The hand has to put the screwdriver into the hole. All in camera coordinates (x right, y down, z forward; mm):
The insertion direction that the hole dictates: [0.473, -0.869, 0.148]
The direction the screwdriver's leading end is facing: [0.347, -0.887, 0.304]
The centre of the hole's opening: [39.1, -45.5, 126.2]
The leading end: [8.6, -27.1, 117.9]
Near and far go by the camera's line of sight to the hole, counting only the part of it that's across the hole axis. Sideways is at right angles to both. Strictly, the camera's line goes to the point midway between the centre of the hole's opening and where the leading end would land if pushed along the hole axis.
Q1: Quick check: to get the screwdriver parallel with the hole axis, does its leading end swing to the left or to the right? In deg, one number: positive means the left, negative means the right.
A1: -7.2

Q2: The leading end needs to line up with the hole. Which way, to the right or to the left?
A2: Right

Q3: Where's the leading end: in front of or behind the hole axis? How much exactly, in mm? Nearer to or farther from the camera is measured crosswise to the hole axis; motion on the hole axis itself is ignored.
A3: In front, 4.3 mm

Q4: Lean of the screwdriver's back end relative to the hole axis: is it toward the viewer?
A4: Yes
